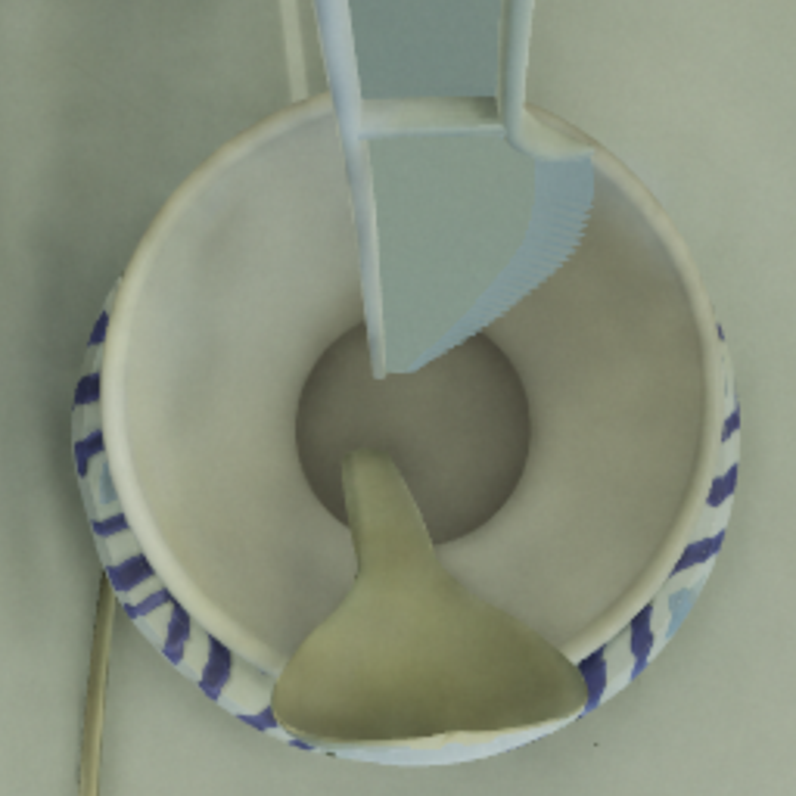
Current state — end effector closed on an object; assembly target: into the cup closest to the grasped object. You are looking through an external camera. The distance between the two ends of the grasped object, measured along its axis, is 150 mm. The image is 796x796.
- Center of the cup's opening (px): (411, 381)
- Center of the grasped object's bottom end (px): (397, 372)
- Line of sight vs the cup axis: 6 degrees
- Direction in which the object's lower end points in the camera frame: [0.16, 0.13, 0.98]
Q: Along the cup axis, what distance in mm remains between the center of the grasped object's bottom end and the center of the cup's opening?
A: Unclear from nearly end-on: about 0 to 14 mm. A look from the side would settle it.
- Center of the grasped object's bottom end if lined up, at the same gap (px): (411, 379)
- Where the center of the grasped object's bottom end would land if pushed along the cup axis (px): (398, 374)
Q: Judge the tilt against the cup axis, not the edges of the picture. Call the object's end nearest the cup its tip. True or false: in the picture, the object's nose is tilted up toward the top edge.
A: False
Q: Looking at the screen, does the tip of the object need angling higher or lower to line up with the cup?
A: Higher
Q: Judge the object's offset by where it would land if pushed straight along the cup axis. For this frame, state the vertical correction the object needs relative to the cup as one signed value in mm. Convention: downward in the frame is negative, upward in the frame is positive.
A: -1 mm
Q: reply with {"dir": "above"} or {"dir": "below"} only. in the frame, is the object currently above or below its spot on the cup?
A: {"dir": "above"}
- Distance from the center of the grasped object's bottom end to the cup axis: 2 mm
